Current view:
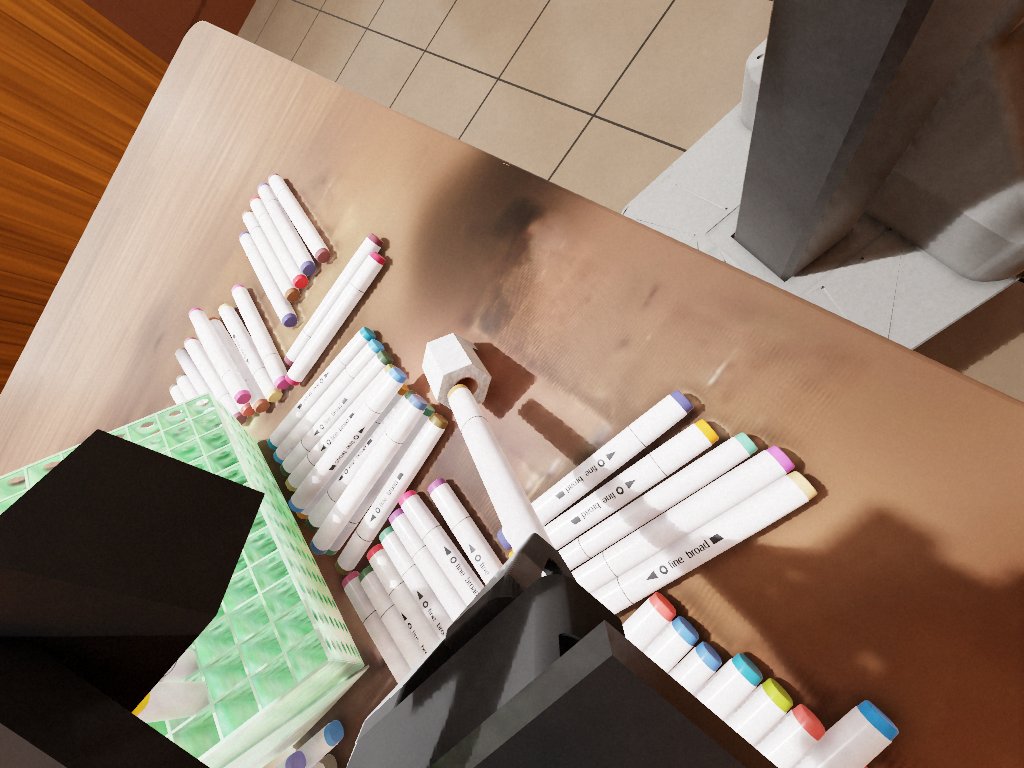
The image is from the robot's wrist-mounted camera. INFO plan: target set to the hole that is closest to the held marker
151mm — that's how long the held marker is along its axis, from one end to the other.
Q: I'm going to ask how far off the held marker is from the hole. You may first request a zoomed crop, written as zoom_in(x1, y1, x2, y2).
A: zoom_in(390, 360, 500, 470)
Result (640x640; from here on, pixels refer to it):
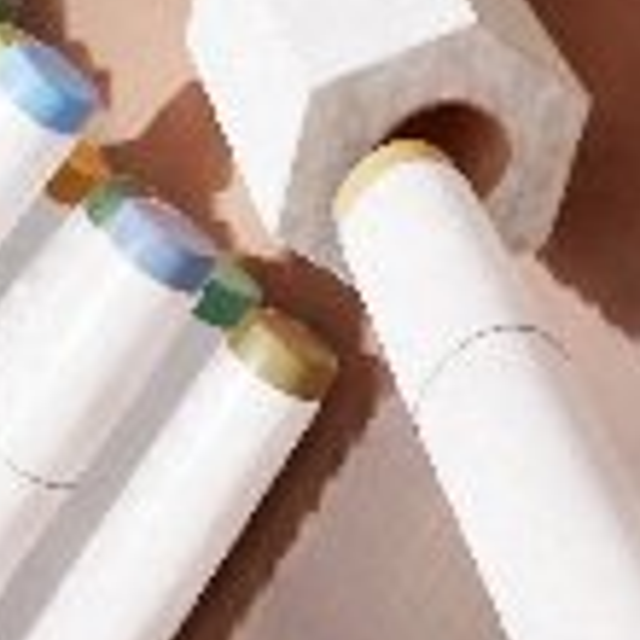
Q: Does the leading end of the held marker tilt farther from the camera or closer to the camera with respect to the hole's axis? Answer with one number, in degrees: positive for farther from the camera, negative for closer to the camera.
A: 0
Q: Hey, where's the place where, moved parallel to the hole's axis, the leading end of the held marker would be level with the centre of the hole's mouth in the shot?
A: (380, 166)
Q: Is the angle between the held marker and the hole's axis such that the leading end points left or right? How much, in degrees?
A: 1° right
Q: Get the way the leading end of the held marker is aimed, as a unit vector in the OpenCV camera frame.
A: [-0.37, -0.54, 0.75]
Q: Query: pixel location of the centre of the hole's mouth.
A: (433, 169)
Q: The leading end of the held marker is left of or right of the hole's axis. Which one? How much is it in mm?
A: 5.2 mm left
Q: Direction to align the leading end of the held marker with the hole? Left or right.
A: right
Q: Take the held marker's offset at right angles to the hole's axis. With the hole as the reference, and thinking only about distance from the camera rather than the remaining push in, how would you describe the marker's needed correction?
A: Further from the camera
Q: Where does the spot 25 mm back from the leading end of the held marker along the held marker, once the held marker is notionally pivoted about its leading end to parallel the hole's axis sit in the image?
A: (460, 322)
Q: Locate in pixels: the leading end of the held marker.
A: (393, 190)
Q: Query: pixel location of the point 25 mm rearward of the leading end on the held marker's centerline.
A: (458, 324)
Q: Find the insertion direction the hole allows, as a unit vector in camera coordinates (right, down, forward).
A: [-0.38, -0.53, 0.76]
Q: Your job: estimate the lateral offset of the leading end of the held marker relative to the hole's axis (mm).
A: 6.5
